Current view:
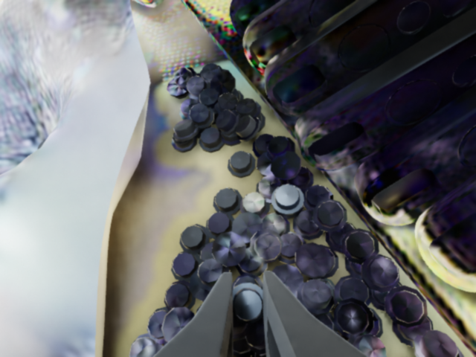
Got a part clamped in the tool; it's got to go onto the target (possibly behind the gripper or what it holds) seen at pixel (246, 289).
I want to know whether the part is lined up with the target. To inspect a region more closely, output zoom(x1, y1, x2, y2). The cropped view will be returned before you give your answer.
zoom(190, 237, 310, 357)
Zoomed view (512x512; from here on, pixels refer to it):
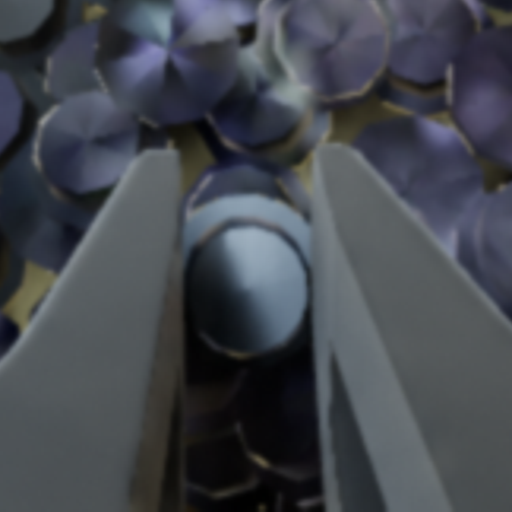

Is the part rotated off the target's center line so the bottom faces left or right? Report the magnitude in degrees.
11 deg left

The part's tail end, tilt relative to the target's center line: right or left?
right

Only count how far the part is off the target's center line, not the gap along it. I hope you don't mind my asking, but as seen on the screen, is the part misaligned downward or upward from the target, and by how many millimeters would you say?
Downward, 5.7 mm

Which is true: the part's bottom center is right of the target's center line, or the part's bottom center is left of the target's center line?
right

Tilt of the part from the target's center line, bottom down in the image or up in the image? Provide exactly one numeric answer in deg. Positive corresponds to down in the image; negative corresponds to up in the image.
-17

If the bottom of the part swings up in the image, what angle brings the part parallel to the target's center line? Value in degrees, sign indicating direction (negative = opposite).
-17
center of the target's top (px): (239, 221)
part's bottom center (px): (245, 278)
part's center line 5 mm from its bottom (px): (248, 289)
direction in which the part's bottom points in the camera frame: [-0.01, 0.18, 0.98]

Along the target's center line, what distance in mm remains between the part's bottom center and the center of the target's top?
Unclear when looking along the axis: probably 5 to 19 mm. A side view would help.
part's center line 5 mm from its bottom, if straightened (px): (235, 269)
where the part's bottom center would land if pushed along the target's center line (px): (259, 291)
